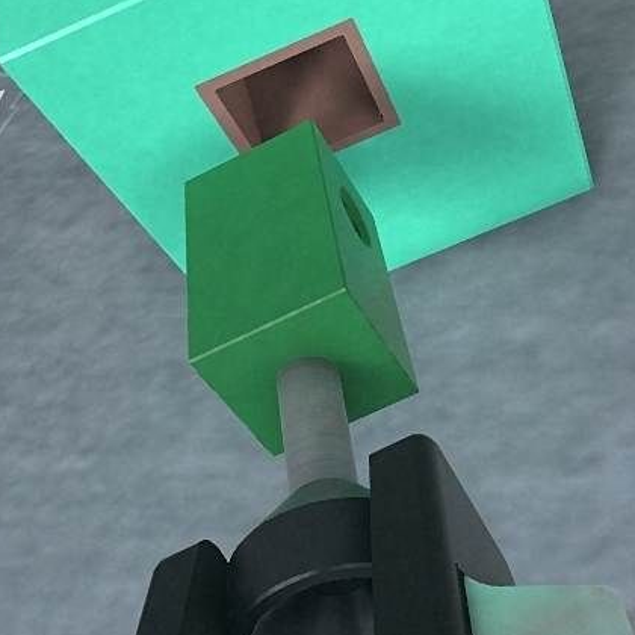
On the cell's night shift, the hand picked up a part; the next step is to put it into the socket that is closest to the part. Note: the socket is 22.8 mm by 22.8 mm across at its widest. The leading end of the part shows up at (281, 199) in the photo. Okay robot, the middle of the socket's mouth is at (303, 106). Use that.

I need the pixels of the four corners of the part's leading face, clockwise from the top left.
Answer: (183, 181), (311, 117), (374, 216), (254, 274)
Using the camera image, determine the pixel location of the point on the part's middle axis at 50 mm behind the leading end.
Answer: (319, 453)
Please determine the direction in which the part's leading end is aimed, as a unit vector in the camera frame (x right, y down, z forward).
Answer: [-0.14, -0.59, 0.80]
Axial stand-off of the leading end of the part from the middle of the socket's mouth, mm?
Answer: 19 mm
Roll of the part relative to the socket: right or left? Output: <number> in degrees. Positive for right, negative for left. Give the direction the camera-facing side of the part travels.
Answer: -5
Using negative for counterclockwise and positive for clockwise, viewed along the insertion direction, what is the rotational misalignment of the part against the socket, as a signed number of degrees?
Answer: -5°
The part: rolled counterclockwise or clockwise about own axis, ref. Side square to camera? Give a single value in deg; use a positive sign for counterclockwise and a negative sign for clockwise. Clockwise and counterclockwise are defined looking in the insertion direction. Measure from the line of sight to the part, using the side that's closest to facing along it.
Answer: 22
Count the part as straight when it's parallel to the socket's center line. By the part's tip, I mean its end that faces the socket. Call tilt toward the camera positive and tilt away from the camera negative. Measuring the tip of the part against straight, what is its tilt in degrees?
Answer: -13°
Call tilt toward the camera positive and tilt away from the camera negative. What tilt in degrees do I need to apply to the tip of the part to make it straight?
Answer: +13°
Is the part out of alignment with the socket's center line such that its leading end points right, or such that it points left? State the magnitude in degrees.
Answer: right, 3 deg
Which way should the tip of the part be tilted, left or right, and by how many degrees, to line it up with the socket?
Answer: Left, 3 degrees
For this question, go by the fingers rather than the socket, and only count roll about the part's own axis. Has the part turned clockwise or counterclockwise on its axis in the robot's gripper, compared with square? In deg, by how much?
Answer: clockwise, 1 deg
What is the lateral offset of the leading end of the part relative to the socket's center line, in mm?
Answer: 8 mm
